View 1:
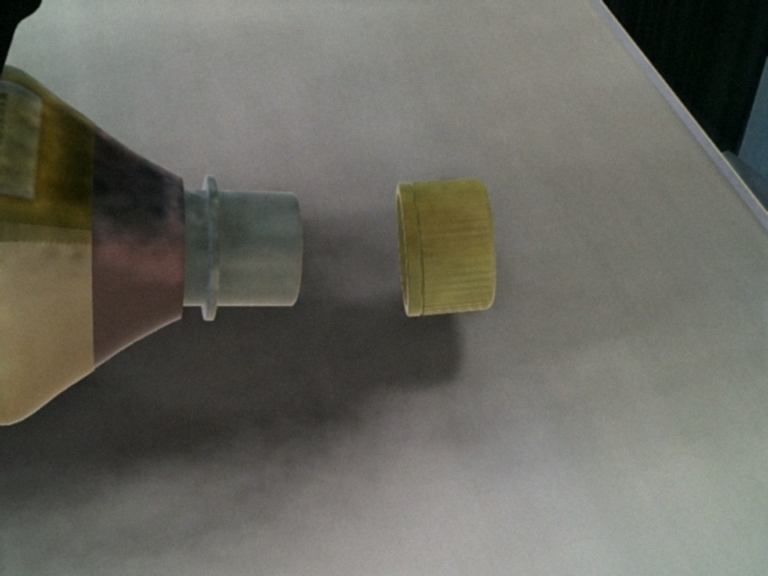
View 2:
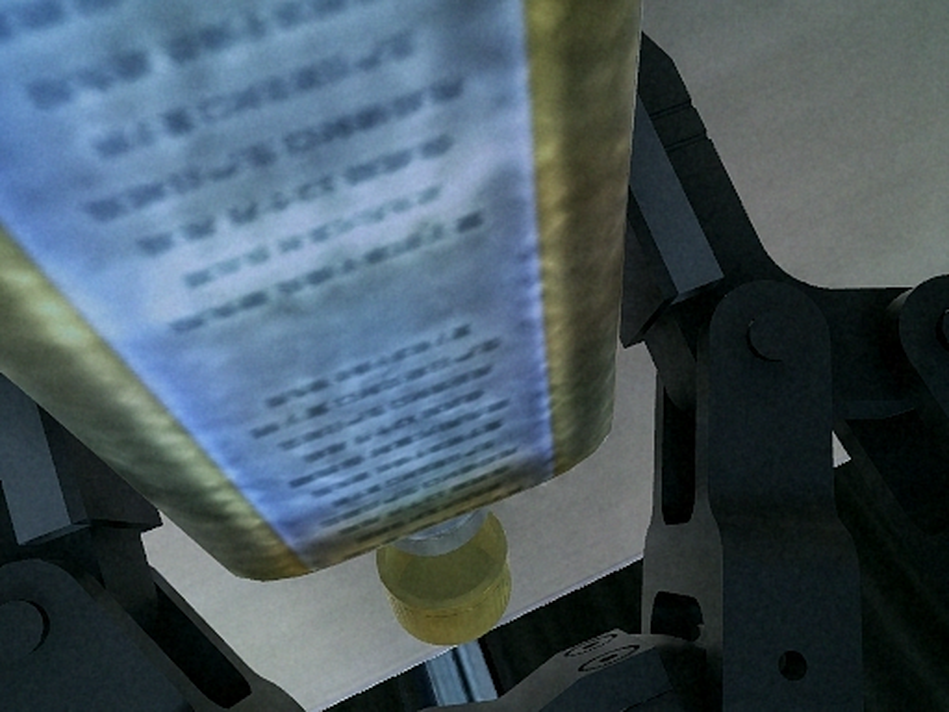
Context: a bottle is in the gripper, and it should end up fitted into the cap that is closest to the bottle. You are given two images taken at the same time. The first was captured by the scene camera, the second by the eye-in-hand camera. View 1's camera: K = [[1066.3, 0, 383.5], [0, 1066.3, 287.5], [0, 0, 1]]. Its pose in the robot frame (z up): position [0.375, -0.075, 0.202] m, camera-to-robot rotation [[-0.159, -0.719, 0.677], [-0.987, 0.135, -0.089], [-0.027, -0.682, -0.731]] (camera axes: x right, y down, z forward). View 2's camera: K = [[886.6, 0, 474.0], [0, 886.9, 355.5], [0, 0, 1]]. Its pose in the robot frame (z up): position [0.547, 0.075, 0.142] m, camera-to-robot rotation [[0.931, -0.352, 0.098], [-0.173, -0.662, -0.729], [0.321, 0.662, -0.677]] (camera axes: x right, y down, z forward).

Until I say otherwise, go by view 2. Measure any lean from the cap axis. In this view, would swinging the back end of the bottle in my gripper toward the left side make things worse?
Yes
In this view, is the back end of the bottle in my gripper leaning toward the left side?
Yes
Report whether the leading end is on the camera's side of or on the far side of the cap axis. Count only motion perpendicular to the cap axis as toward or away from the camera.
camera's side
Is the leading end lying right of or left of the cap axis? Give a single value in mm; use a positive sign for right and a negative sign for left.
0.3
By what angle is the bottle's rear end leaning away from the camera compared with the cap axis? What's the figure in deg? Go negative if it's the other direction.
-12
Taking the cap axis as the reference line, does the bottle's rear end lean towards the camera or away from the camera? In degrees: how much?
towards, 12°
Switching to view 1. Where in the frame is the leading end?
[293, 249]
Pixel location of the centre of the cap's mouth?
[402, 249]
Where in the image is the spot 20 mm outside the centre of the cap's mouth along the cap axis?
[314, 256]
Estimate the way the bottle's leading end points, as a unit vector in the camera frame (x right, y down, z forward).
[0.97, 0.00, 0.24]
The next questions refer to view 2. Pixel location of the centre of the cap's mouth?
[441, 549]
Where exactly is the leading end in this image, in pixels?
[430, 497]
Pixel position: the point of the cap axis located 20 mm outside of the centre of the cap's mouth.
[429, 499]
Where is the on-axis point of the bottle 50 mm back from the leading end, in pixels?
[383, 380]
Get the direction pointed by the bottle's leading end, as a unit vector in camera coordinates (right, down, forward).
[0.11, 0.51, 0.85]
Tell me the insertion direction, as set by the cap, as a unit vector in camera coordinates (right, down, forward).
[0.10, 0.69, 0.72]
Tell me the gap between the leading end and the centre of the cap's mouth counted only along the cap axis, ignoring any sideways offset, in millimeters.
24.4 mm
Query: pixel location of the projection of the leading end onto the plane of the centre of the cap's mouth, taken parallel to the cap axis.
[444, 559]
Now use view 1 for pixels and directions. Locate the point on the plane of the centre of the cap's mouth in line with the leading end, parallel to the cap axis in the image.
[401, 241]
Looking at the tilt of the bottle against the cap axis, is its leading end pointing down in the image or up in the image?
down
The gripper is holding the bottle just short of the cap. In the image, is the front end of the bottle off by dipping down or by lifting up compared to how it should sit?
down
